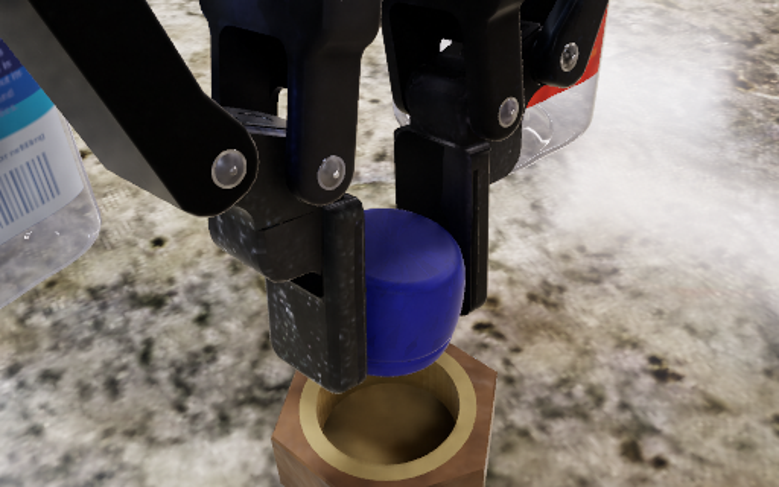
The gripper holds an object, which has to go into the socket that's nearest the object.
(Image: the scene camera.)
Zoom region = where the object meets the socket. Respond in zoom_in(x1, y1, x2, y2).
zoom_in(200, 97, 590, 487)
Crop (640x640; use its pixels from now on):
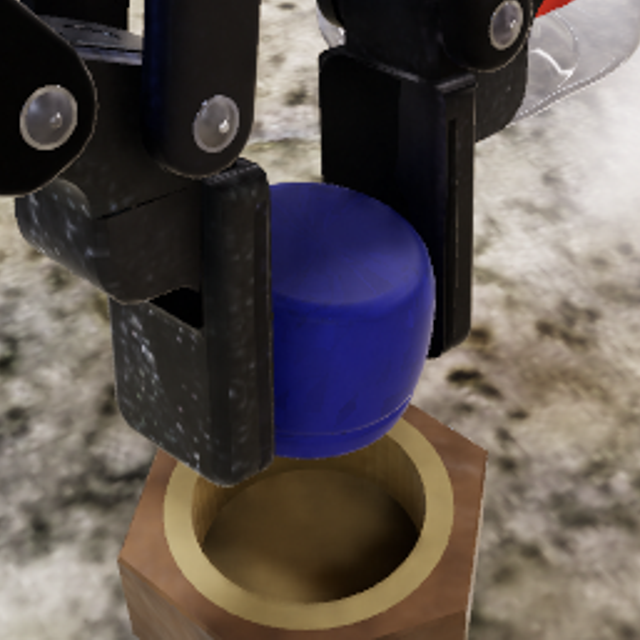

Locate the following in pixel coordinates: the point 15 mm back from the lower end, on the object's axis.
[308, 288]

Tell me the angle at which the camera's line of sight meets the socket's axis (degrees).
37 degrees

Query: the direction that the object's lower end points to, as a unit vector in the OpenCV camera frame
[-0.13, 0.79, 0.60]

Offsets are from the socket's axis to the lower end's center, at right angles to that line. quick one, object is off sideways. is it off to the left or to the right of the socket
to the left

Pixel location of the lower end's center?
[292, 377]

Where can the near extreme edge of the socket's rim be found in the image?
[314, 603]

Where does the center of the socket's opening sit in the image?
[308, 501]

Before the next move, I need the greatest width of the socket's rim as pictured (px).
235 px

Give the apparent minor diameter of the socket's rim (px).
191 px

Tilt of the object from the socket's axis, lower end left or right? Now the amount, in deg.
left, 10 degrees

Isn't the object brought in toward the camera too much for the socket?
No

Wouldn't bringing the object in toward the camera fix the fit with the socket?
Yes

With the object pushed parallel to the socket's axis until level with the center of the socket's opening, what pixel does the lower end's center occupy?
[300, 494]

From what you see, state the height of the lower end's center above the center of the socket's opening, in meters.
0.0240 m

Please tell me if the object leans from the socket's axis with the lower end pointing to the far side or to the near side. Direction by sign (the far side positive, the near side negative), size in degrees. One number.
-4

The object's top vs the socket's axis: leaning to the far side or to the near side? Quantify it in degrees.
far side, 4 degrees
